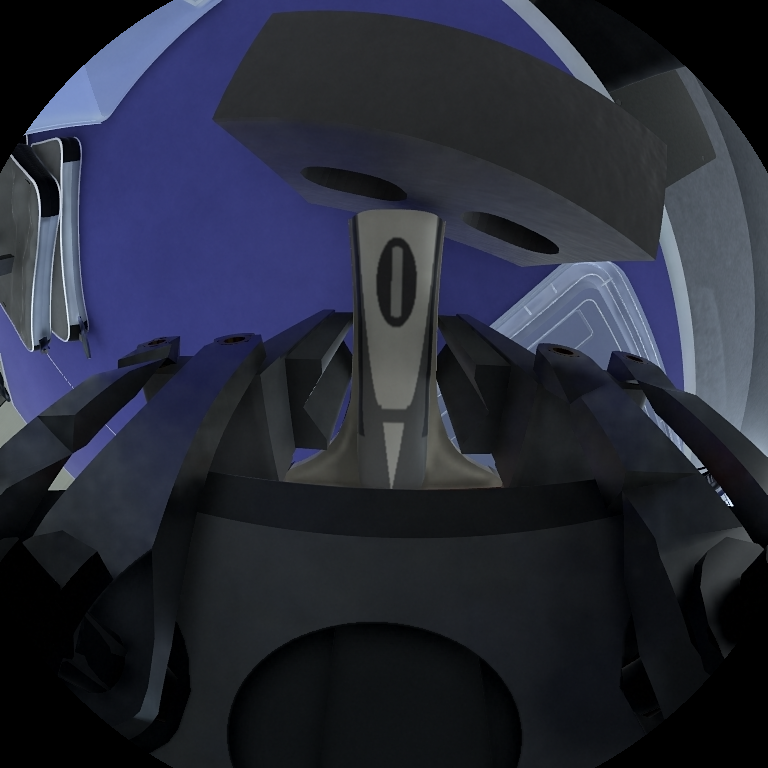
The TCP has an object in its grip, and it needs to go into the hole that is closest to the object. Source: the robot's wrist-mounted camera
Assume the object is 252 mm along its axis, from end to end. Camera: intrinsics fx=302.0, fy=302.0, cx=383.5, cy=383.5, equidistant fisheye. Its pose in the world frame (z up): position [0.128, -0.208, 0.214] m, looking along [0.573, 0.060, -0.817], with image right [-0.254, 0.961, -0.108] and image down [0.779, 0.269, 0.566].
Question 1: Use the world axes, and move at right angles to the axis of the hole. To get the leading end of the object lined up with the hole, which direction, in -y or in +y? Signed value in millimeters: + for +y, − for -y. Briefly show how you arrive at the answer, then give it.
Move right ≈ -19.0 mm, along [0.04, 0.99, -0.13]
Move away from the camera ≈ -3.2 mm, along [0.28, -0.13, -0.95]
y: -19.0 × 0.99 + -3.2 × -0.13 = -18.4 mm
Final answer: -18.4
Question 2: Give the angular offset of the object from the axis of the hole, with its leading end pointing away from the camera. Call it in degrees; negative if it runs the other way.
12
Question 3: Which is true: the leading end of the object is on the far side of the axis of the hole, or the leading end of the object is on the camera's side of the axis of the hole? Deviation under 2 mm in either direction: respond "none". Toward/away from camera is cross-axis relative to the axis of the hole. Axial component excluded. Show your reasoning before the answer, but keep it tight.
Leading end at (396, 221), hole at (353, 184)
Gap along the axis ≈ 8.7 mm
Pushed straight in, it lands at (403, 200)
Its miss has a component of 2.4 px away from the camera
Scale that way ≈ 0.74 px/mm
Offset = 2.4 / 0.74 = 3.2 mm
Final answer: Far side
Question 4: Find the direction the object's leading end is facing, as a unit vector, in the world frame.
[-0.86, -0.26, -0.44]
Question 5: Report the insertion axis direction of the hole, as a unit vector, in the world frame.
[-0.96, 0.00, -0.29]
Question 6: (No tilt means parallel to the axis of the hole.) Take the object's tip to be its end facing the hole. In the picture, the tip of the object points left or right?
left
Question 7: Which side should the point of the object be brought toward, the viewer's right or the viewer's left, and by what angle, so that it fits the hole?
The viewer's right, 13°
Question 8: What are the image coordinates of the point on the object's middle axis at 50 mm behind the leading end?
(394, 355)
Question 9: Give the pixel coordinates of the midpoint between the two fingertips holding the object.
(394, 341)
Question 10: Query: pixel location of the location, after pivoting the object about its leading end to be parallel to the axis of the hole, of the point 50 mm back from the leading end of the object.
(360, 347)
